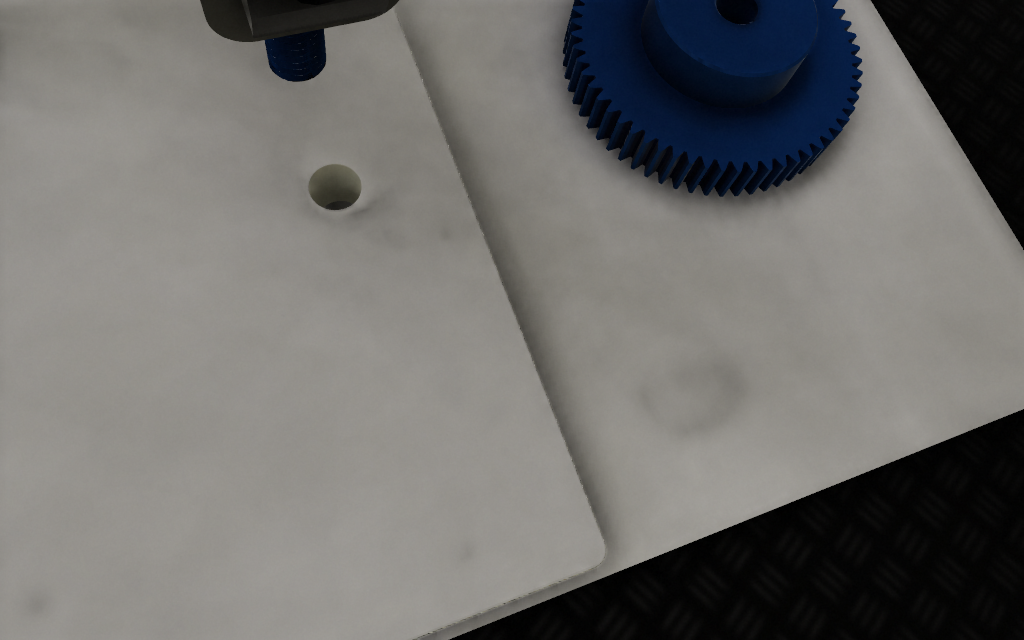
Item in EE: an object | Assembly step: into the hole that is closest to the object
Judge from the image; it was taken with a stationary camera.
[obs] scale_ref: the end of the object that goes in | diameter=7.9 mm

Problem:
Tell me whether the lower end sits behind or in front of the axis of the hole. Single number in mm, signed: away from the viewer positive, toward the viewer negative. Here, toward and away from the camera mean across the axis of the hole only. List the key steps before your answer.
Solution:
Lower end at (297, 59), hole at (335, 186)
Gap along the axis ≈ 32.0 mm
Pushed straight in, it lands at (320, 176)
Its miss has a component of 11.9 px away from the viewer
Scale that way ≈ 5.0 px/mm
Offset = 11.9 / 5.0 = 2.4 mm
Answer: +2.4

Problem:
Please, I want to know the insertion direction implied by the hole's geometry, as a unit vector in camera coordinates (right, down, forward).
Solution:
[-0.12, 0.35, 0.93]

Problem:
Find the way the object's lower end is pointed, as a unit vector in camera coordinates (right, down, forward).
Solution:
[-0.15, 0.37, 0.92]
